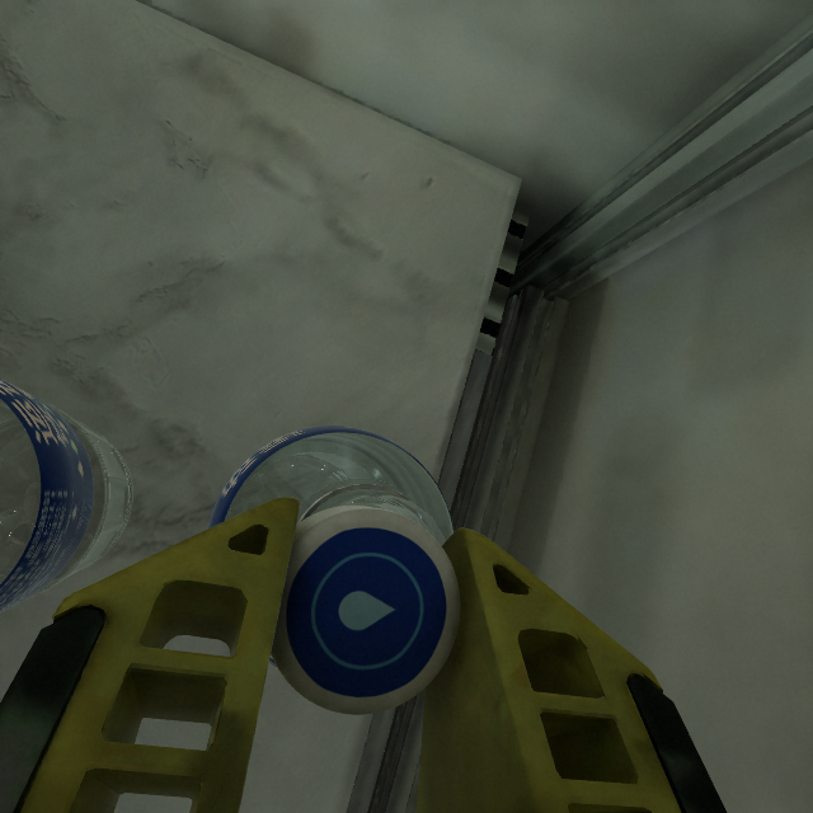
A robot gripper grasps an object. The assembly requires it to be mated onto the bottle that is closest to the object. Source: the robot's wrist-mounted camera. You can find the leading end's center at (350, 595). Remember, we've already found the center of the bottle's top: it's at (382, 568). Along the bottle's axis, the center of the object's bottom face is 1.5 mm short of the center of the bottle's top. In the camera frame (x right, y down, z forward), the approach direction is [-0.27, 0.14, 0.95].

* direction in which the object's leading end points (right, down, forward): [-0.26, 0.14, 0.95]
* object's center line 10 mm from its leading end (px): (361, 604)

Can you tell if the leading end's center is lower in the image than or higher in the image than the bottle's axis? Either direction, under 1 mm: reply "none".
lower

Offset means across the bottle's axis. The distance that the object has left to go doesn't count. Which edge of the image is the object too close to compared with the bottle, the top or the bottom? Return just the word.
bottom

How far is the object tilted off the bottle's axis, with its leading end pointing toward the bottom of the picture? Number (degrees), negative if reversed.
0
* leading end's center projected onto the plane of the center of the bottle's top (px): (348, 594)
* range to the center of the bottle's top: 11.6 cm
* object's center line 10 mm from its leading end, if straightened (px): (362, 605)
